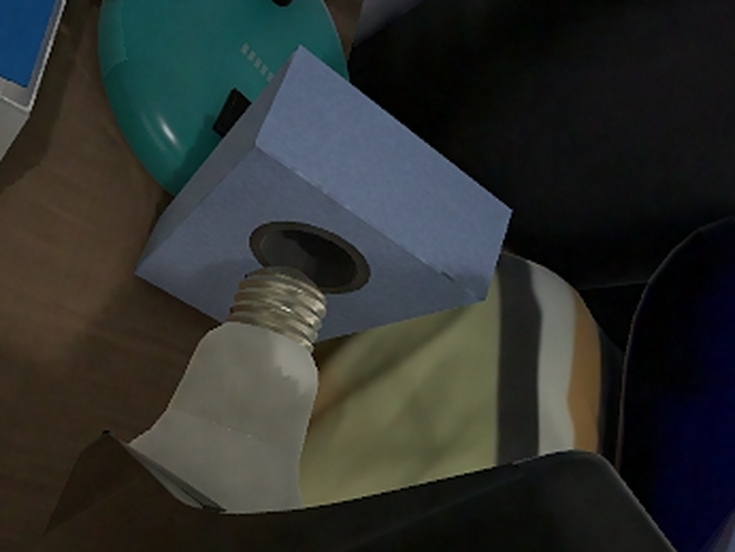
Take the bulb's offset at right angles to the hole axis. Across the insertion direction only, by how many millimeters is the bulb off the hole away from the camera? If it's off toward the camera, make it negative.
-7.8 mm

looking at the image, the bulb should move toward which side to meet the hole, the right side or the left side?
the right side

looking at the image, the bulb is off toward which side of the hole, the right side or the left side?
the left side

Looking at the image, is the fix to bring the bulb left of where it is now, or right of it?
The fix is to bring it right.

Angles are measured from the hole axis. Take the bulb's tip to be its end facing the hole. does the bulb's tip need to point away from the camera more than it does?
yes

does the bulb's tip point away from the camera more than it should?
no

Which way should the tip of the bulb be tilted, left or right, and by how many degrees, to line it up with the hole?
Right, 2 degrees

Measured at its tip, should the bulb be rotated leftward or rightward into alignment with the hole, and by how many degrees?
Rightward, 2°

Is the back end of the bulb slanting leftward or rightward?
It slants rightward.
